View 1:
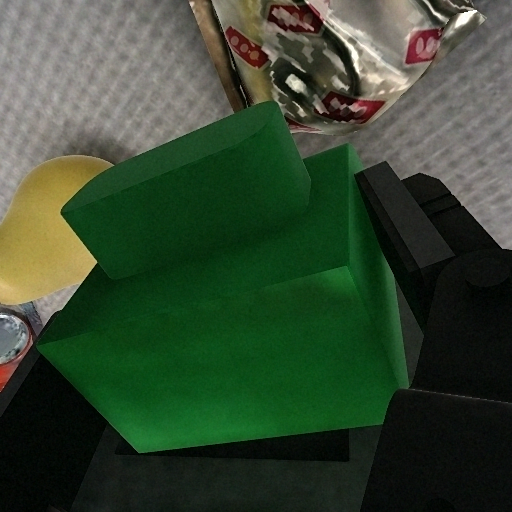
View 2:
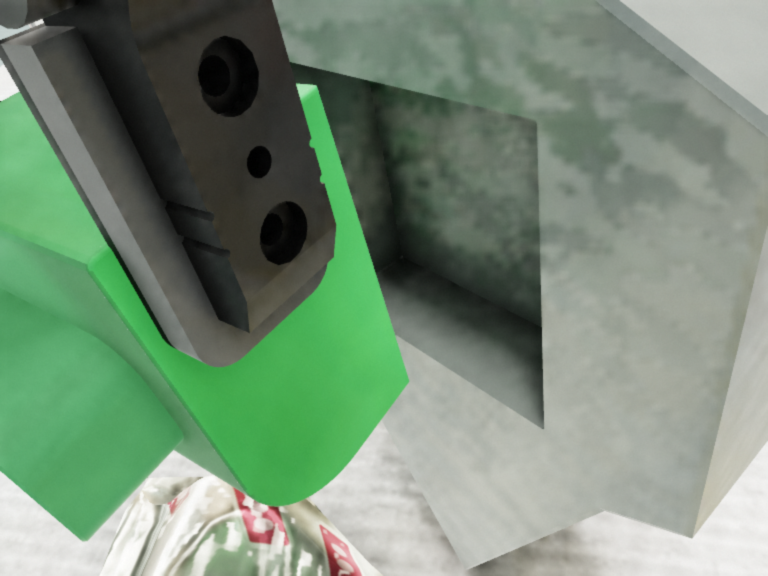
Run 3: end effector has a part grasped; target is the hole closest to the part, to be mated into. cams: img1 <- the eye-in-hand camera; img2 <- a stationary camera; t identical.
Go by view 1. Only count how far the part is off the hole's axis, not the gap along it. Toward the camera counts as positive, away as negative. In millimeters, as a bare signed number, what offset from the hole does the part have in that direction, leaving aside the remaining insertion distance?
15.9
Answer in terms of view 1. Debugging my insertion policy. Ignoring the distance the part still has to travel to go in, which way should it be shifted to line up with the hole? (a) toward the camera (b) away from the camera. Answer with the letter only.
b
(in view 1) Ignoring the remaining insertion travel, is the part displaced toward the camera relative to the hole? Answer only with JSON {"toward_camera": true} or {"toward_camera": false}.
{"toward_camera": true}
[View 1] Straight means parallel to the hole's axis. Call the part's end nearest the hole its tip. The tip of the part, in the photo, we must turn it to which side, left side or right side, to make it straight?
left
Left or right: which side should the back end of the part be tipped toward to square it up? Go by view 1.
Right
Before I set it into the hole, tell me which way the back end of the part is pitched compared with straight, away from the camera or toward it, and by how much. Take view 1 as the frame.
Away from the camera by 9.8°
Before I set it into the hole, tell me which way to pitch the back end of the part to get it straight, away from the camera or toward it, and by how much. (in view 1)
Toward the camera by 9.8°
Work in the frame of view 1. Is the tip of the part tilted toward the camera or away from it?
toward
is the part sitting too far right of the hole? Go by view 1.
yes
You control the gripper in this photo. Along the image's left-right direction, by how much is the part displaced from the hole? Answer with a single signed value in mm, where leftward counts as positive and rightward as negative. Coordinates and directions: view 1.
-11.9 mm
